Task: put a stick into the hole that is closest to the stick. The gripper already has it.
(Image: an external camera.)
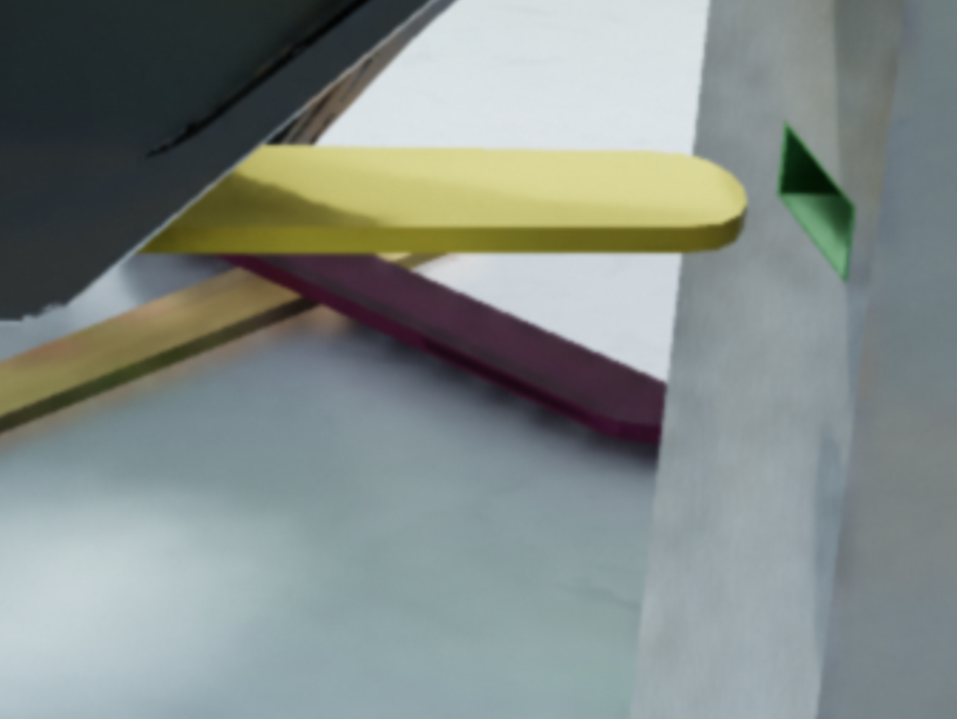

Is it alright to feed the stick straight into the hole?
Not yet. Turn the stick 4 degrees anticlockwise, as seen from its rear end. Then guide it straight in.
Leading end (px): (741, 200)
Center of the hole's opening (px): (815, 200)
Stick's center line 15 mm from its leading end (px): (510, 198)
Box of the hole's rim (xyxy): [780, 127, 852, 276]
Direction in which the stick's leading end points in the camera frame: [0.96, 0.00, 0.29]
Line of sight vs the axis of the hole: 73 degrees
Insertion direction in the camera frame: [0.96, 0.01, 0.27]
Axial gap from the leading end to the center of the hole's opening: 4.8 mm
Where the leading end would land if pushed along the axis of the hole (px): (815, 201)
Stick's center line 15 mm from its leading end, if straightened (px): (509, 197)
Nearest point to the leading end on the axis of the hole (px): (741, 199)
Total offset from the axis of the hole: 0.1 mm
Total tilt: 1 degree
